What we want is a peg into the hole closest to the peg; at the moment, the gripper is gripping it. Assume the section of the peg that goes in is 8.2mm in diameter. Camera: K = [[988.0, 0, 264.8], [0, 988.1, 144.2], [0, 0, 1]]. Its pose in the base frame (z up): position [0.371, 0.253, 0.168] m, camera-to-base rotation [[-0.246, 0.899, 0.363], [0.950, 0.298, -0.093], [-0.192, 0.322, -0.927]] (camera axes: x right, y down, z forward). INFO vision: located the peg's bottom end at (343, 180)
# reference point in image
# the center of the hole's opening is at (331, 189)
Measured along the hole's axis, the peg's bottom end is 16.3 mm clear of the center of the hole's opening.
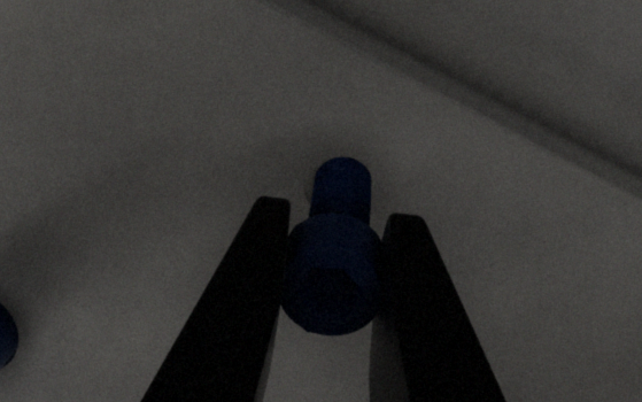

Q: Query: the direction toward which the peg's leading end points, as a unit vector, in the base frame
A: [-0.08, -0.09, -0.99]
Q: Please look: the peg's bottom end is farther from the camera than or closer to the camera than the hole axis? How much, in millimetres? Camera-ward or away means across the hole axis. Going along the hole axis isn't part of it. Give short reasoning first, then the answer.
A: Leading end at (343, 180), hole at (331, 189)
Gap along the axis ≈ 16.3 mm
Pushed straight in, it lands at (355, 143)
Its miss has a component of 51.1 px closer to the camera
Scale that way ≈ 5.83 px/mm
Offset = 51.1 / 5.83 = 8.8 mm
=> Closer, 8.8 mm
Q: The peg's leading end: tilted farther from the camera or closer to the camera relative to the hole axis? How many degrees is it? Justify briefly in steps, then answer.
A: If it were straight, the peg would be seen about 22° from end-on
It's seen about 27° from end-on
Its back end leans 27 - 22 = 5° farther from the camera, so its leading end points closer to the camera
=> Closer, 5°
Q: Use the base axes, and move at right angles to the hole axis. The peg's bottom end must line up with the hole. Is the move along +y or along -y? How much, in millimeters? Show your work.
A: Move right ≈ -1.2 mm, along [0.03, 1.00, 0.00]
Move farther from the camera ≈ 8.8 mm, along [1.00, -0.03, 0.00]
y: -1.2 × 1.0 + 8.8 × -0.03 = -1.5 mm
=> -y, 1.5 mm
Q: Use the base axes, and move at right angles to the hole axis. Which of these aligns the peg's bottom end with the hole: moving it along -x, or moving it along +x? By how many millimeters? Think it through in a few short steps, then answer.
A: Move right ≈ -1.2 mm, along [0.03, 1.00, 0.00]
Move farther from the camera ≈ 8.8 mm, along [1.00, -0.03, 0.00]
x: -1.2 × 0.03 + 8.8 × 1.0 = 8.8 mm
=> +x, 8.8 mm
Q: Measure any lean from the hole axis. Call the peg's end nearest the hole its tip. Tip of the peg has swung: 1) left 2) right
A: 1
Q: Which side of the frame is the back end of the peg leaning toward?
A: Right
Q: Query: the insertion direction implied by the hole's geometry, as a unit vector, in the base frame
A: [0.00, 0.00, -1.00]
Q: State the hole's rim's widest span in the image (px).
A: 55 px
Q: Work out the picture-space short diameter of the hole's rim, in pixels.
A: 50 px
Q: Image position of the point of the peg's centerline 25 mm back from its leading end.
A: (332, 274)
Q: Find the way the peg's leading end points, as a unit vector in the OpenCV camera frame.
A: [0.12, -0.42, 0.90]
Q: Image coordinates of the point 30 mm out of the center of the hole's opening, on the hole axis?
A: (302, 271)
